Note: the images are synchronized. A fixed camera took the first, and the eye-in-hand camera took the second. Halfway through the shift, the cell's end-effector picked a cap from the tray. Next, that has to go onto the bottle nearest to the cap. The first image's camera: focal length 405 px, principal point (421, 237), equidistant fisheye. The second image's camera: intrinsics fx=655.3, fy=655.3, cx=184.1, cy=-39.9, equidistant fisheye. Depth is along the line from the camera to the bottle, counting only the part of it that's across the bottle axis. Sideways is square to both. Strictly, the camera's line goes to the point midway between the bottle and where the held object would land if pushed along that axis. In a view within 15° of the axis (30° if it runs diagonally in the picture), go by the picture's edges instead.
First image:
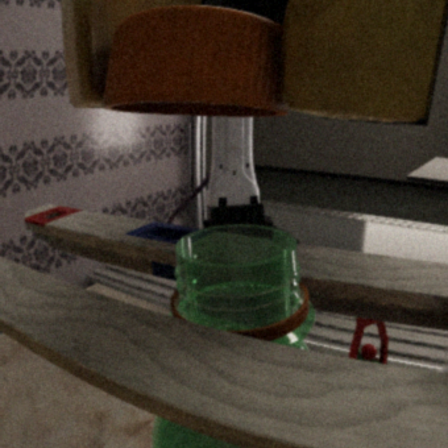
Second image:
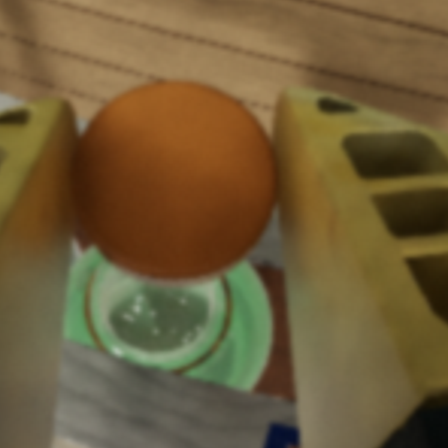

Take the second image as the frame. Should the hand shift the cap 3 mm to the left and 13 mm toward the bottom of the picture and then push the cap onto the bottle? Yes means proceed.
No. Swing the cap's tail end 6 degrees toward the top of the picture, pivoting on its leading end. Then make that move, and guide it straight on.
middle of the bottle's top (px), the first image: (236, 242)
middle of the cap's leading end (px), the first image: (195, 110)
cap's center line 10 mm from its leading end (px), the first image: (202, 48)
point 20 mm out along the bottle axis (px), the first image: (234, 140)
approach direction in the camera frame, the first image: [-0.10, 0.95, 0.30]
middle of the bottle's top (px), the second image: (156, 296)
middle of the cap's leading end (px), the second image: (175, 192)
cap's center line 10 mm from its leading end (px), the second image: (174, 178)
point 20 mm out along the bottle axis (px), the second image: (154, 279)
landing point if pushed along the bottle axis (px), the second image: (173, 231)
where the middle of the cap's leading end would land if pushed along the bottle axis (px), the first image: (200, 266)
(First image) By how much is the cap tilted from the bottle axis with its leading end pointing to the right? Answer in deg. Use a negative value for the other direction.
-3
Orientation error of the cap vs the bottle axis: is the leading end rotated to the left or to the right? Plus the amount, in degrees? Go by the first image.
left, 3 degrees
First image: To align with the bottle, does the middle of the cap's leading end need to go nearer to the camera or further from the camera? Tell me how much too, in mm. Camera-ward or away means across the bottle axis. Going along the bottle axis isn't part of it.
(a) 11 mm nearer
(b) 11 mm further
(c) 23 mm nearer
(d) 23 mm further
b
